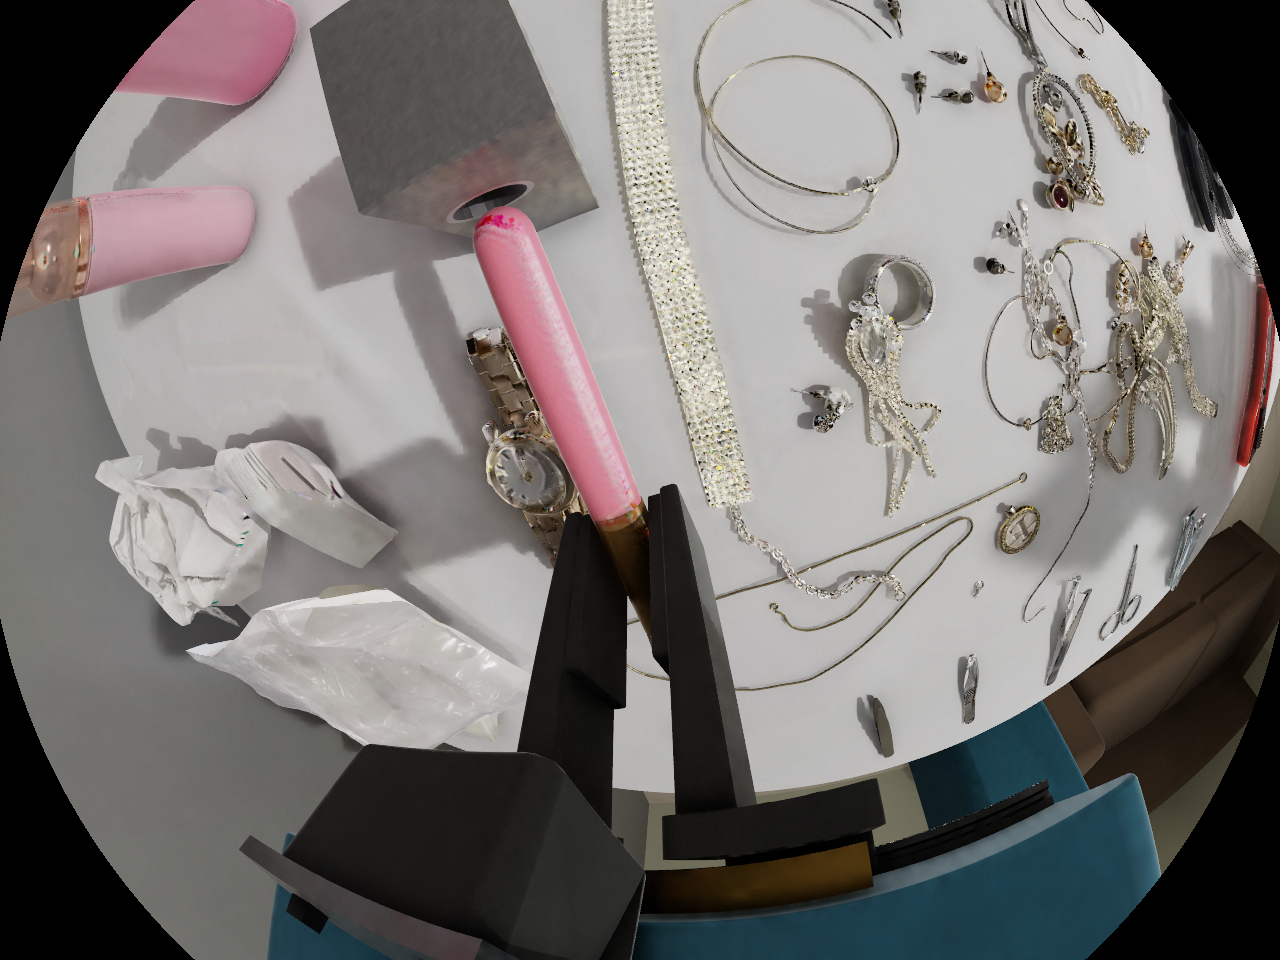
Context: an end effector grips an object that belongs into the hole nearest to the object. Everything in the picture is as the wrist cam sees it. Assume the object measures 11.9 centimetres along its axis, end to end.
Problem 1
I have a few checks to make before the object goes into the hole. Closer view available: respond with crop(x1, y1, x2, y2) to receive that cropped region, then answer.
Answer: crop(330, 130, 650, 450)
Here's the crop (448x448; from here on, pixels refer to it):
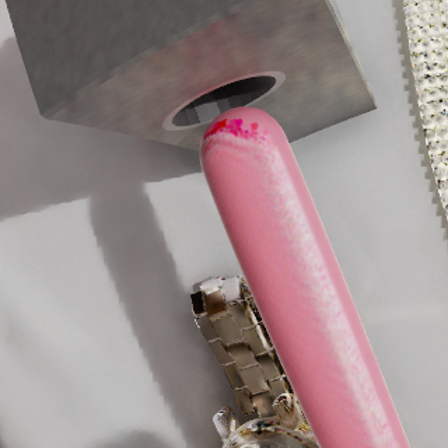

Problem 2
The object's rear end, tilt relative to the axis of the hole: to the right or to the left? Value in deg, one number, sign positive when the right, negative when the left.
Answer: 0.9

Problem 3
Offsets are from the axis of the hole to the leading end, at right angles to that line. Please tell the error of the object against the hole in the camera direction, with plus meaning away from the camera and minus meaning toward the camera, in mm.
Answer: +3.3 mm

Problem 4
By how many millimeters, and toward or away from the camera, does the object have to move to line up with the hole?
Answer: 3.3 mm toward the camera.
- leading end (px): (227, 112)
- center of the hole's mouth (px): (223, 101)
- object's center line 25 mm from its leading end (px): (289, 262)
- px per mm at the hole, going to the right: 7.2
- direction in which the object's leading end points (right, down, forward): [-0.35, -0.86, -0.37]
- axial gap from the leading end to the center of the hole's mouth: 0.9 mm
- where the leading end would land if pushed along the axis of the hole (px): (225, 107)
